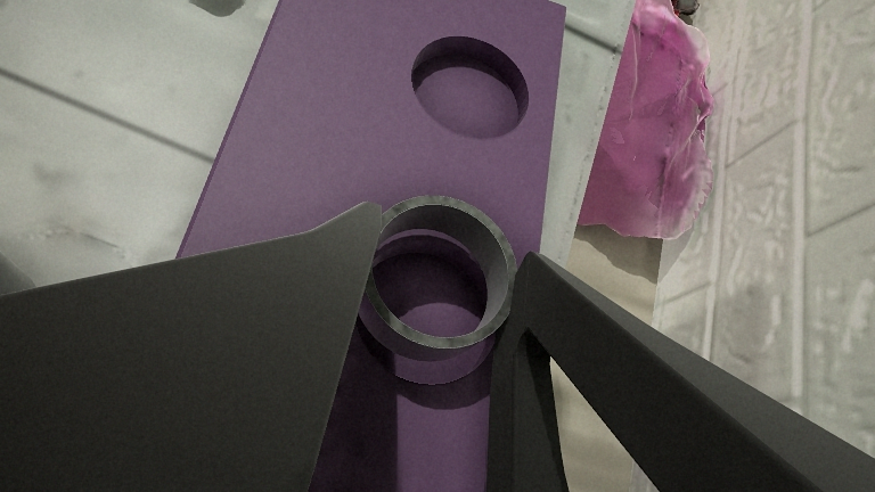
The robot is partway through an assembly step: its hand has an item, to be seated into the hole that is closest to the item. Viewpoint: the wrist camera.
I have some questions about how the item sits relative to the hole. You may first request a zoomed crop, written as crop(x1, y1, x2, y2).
crop(240, 120, 540, 420)
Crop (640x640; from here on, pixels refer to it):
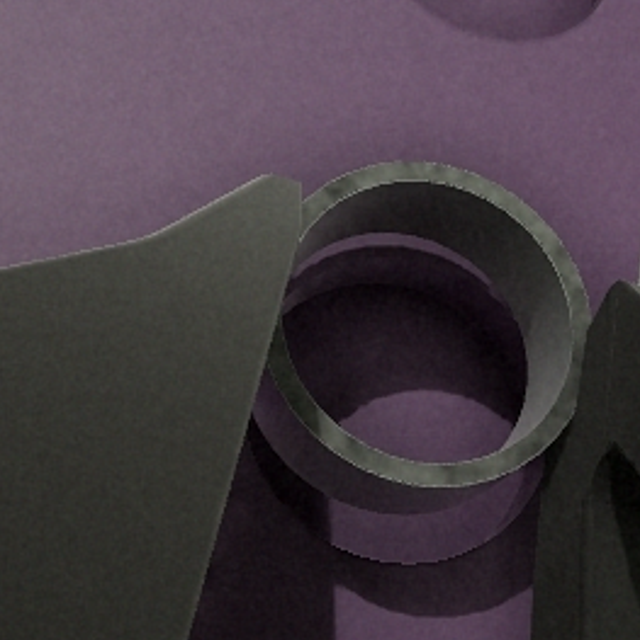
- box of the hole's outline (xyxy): [244, 257, 552, 562]
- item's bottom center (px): (398, 358)

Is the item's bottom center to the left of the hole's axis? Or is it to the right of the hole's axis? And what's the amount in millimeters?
1.2 mm left

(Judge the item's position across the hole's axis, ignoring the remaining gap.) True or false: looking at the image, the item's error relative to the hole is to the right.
False

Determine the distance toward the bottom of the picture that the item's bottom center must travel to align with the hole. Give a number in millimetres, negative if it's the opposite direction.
3.1

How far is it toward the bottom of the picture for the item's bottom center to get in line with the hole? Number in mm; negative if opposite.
3.1
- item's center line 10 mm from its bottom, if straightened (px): (427, 319)
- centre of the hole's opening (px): (402, 403)
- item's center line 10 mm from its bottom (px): (427, 319)
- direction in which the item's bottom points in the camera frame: [-0.25, 0.37, 0.89]
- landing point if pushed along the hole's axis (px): (389, 368)
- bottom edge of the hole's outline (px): (401, 564)
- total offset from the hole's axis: 3.4 mm
